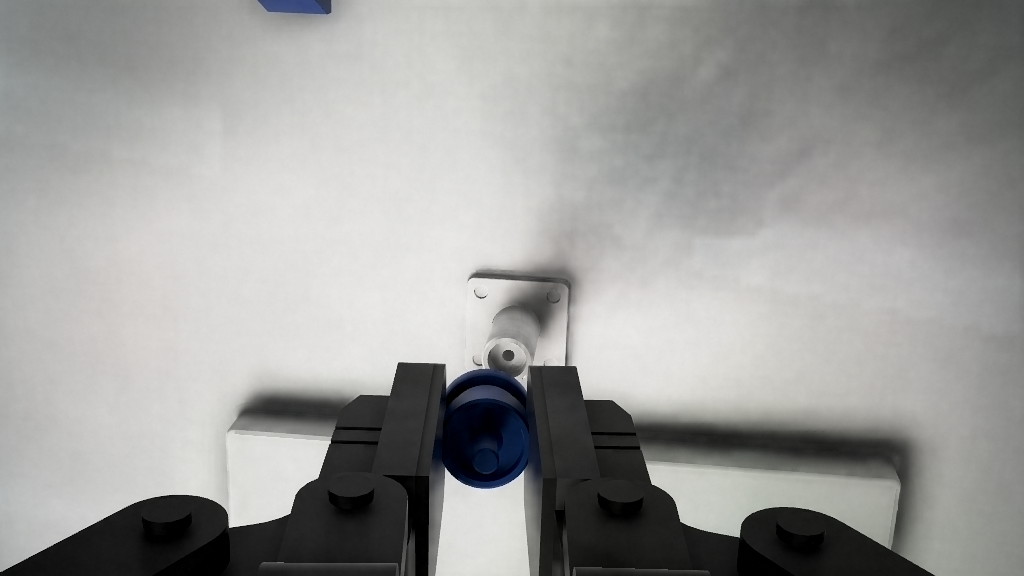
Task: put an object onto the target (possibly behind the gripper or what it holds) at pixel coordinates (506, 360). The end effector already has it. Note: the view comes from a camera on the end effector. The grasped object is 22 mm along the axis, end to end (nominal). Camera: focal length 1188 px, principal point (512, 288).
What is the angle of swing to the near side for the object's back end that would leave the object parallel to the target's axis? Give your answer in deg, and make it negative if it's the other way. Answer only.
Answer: -9
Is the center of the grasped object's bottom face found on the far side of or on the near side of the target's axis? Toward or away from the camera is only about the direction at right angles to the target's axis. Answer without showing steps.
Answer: far side
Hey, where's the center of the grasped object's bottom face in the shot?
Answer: (485, 413)
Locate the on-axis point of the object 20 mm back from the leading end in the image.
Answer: (485, 457)
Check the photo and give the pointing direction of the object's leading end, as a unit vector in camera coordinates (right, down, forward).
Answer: [-0.02, -0.19, 0.98]
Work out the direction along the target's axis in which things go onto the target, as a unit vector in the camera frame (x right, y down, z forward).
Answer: [0.10, -0.31, 0.95]
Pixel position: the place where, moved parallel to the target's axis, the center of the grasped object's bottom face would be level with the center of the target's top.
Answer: (496, 378)
